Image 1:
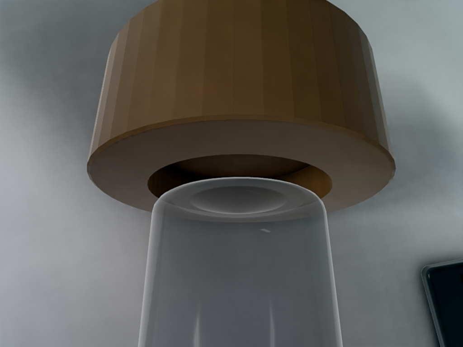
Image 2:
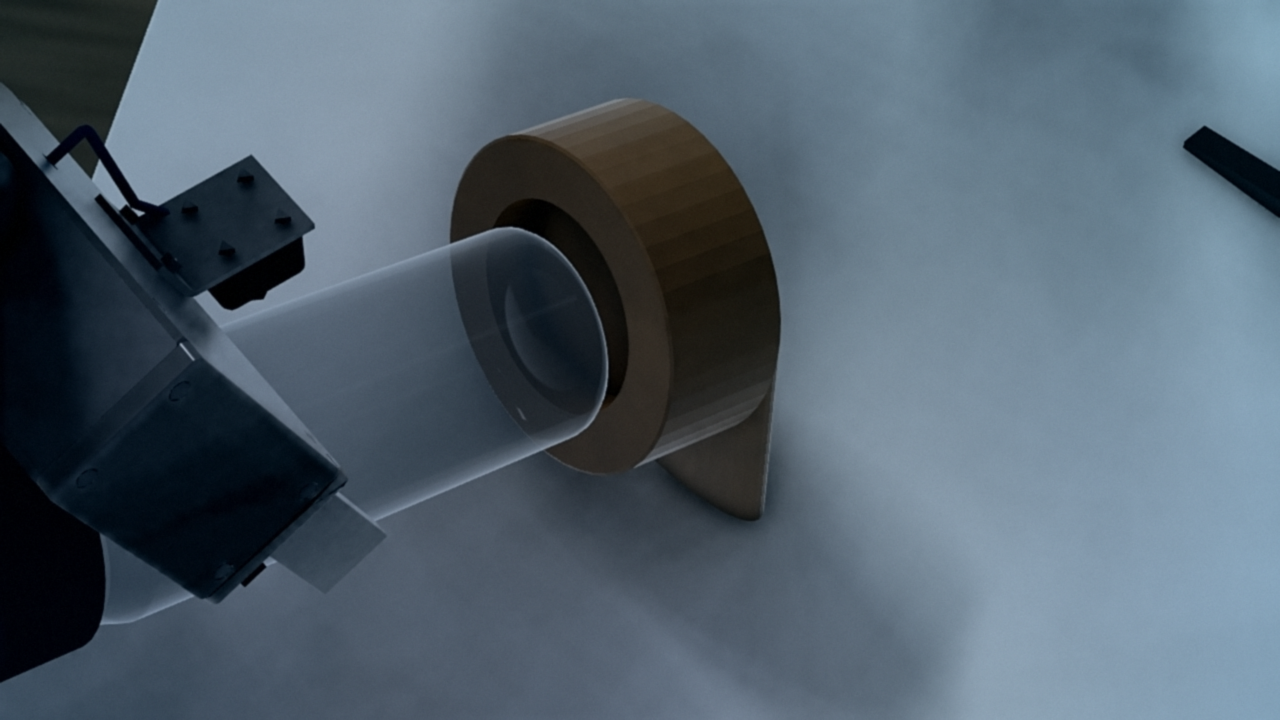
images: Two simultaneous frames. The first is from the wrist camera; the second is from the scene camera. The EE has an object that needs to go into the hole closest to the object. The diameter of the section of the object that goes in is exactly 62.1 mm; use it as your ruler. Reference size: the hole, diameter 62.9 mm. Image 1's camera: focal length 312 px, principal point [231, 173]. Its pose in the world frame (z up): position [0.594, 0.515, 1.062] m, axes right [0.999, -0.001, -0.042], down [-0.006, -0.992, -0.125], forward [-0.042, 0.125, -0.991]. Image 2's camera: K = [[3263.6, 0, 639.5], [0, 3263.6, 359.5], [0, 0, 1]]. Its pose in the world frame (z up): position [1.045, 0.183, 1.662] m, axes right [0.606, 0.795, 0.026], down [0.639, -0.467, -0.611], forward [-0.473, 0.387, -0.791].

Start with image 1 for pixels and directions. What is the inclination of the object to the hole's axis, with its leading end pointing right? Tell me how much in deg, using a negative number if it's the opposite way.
-1

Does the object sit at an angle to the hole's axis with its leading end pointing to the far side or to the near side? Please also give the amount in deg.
0 degrees

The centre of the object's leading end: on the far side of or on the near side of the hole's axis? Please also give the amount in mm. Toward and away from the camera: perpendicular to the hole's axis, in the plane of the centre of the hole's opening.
8.0 mm to the far side

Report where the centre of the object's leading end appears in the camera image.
[238, 202]

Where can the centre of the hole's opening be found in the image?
[239, 192]

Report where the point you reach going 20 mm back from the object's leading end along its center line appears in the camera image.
[238, 256]

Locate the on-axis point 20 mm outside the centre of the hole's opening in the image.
[239, 249]

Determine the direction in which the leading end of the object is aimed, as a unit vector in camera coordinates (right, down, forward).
[0.00, -0.93, 0.37]

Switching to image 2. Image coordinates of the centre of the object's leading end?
[545, 328]

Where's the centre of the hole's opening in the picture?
[555, 307]

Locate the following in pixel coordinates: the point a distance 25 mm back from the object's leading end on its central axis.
[475, 355]

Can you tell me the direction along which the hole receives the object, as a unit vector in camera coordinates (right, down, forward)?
[0.76, -0.30, 0.57]

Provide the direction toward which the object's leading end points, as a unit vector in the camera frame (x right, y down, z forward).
[0.76, -0.31, 0.58]

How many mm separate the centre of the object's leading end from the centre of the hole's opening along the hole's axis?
1.3 mm

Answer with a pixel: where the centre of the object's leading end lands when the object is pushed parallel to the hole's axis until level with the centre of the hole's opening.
[548, 327]

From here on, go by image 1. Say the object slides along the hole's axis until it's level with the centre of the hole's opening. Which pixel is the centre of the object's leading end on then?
[238, 198]

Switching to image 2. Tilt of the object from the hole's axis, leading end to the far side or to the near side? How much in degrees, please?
0 degrees

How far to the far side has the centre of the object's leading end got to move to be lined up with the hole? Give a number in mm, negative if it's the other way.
-6.7

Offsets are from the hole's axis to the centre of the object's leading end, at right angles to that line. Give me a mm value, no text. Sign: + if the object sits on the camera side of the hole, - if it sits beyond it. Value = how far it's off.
-6.7
